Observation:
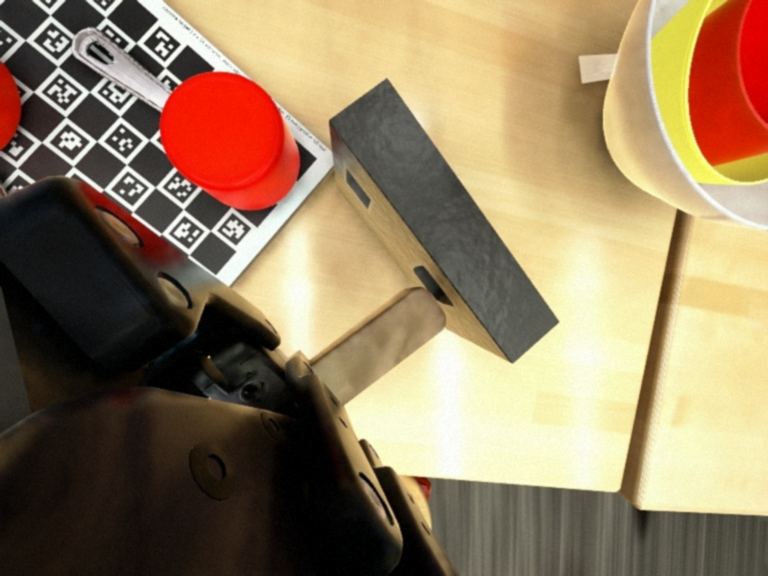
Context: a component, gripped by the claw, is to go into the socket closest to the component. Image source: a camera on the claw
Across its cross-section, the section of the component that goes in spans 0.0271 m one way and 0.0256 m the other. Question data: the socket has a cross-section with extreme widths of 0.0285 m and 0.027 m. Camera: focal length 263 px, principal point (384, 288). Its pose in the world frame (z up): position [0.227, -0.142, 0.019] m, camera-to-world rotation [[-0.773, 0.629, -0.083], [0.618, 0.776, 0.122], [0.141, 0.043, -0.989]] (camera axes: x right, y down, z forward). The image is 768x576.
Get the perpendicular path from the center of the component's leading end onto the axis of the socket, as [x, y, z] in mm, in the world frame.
[0.0, -3.8, -6.9]

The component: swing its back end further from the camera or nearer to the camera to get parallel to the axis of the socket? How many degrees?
14 degrees further

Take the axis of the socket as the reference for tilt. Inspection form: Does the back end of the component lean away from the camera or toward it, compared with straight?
The back end leans 14° toward the camera.

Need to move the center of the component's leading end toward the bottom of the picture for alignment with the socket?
no

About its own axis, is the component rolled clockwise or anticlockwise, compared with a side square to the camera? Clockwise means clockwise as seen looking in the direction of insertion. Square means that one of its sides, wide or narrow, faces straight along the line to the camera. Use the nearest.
clockwise

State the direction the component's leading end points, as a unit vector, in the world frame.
[-0.97, 0.07, -0.22]

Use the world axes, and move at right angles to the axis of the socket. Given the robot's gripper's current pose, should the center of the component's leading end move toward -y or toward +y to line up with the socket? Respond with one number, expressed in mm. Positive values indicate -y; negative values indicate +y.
4

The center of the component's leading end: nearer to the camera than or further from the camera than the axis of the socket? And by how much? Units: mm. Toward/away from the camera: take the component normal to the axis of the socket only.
Can't tell exactly from this view: probably between 8 mm nearer and 3 mm further. A closer look or another angle would help.

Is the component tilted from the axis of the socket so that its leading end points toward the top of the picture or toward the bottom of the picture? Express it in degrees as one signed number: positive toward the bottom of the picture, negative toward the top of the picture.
1
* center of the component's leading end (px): (426, 302)
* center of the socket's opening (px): (431, 285)
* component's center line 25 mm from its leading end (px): (391, 331)
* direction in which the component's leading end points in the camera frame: [0.76, -0.57, 0.31]
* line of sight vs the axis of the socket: 77 degrees
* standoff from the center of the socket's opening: 9 mm
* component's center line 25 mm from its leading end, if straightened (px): (390, 332)
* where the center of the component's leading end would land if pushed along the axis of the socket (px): (439, 291)
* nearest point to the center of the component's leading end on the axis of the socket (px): (418, 295)
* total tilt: 14 degrees
